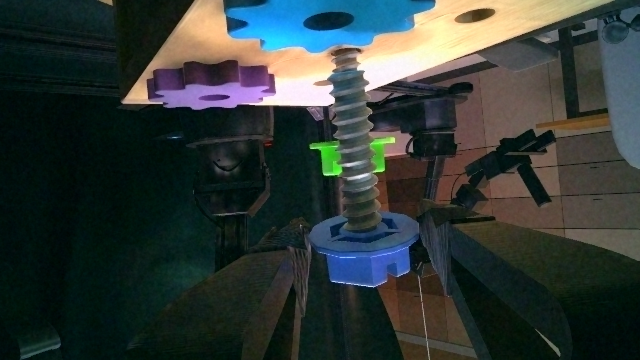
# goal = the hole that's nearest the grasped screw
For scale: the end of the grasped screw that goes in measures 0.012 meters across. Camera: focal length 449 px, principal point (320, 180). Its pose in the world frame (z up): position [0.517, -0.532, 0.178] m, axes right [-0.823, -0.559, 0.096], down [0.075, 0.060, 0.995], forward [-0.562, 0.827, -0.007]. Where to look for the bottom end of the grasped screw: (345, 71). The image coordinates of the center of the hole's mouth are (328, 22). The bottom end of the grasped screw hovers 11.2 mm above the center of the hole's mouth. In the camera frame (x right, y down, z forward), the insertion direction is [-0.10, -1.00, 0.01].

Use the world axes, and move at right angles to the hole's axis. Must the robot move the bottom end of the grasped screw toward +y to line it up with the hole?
No
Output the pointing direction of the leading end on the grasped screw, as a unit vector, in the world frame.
[0.16, -0.19, -0.97]
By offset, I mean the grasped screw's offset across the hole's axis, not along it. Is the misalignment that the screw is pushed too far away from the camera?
Yes
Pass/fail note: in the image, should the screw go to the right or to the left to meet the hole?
To the left
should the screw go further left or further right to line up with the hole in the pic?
further left
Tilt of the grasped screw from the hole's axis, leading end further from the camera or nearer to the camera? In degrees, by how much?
Nearer, 14°
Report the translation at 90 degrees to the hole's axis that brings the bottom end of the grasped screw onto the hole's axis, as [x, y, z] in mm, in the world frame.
[8.0, -4.9, 0.0]
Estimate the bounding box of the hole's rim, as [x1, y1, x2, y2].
[303, 12, 354, 31]
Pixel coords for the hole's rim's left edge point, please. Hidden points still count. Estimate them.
(303, 25)
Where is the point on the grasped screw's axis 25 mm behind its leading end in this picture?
(354, 159)
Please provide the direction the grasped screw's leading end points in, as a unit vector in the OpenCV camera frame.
[-0.12, -0.96, -0.24]
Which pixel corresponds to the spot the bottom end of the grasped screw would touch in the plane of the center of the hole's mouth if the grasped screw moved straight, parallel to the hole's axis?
(341, 31)
